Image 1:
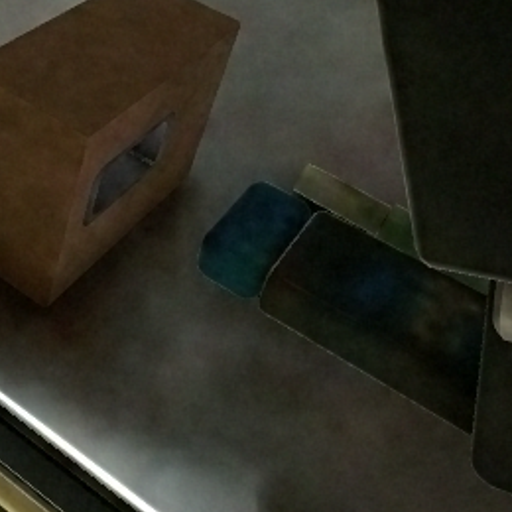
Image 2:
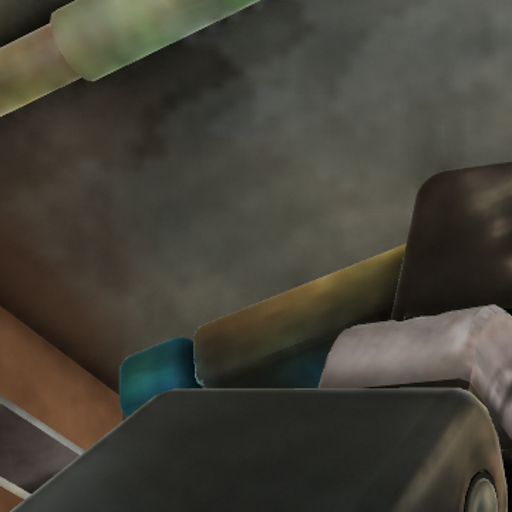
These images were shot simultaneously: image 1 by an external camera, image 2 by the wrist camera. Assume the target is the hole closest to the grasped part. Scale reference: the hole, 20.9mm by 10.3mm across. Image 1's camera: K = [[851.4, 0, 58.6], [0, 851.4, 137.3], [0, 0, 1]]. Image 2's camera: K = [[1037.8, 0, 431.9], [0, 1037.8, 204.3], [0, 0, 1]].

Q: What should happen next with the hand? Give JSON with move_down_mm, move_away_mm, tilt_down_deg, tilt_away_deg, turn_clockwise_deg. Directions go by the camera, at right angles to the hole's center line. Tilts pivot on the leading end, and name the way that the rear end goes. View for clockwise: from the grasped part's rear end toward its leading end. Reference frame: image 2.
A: {"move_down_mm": 0.2, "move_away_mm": 0.2, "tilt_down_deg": -2, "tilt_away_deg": 1, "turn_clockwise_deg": 4}
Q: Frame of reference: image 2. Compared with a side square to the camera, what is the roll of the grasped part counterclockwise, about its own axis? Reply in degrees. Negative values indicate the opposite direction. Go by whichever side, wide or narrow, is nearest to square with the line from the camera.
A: -33
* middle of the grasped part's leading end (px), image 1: (223, 220)
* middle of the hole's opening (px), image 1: (130, 167)
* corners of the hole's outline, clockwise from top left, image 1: (102, 171), (169, 118), (155, 163), (90, 219)
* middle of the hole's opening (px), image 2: (41, 464)
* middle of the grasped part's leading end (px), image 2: (154, 414)
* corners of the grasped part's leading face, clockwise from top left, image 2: (111, 356), (192, 412), (195, 468), (111, 416)
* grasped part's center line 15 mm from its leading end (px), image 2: (255, 375)
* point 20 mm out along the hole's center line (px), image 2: (170, 409)
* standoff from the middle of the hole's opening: 17.8 mm
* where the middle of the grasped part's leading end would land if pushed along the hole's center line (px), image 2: (40, 463)
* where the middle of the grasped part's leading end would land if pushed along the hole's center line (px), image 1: (131, 166)
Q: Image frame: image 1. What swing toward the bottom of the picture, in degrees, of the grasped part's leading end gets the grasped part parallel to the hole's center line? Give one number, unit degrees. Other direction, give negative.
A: -1
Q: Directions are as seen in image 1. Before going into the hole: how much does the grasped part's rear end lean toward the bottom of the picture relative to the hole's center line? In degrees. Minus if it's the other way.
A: -1
